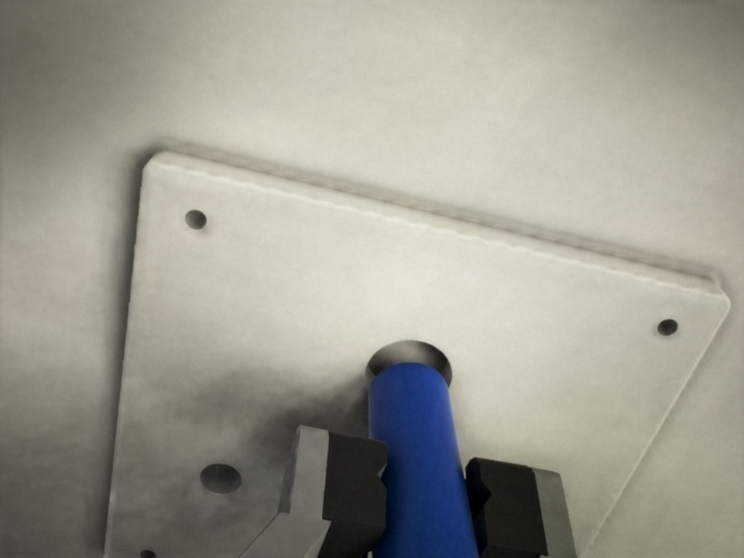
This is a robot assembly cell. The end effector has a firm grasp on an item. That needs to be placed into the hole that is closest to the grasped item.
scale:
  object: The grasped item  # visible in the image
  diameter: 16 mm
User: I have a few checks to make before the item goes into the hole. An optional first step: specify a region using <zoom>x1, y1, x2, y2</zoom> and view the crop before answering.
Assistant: <zoom>280, 248, 590, 558</zoom>
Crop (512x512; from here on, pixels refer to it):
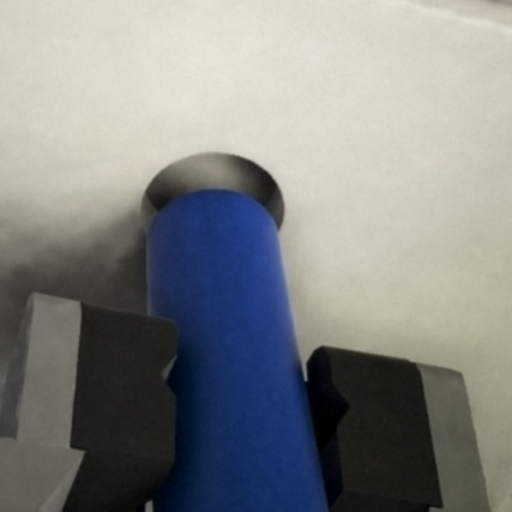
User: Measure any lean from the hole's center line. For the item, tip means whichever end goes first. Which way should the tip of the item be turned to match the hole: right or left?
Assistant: Right
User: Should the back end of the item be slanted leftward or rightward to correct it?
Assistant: It should be slanted leftward.
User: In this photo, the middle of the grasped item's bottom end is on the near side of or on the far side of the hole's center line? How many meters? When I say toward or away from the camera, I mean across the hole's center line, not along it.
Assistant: 0.0030 m to the far side
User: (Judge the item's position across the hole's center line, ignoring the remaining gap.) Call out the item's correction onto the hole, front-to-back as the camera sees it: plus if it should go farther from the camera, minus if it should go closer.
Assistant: -3.0 mm
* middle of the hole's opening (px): (212,212)
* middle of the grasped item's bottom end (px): (212,240)
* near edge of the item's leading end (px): (208,186)
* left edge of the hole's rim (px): (141,216)
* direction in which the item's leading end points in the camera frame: [-0.02, -0.49, 0.87]
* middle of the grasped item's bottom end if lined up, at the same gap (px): (212,220)
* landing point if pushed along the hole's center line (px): (211,232)
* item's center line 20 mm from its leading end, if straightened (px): (219,359)
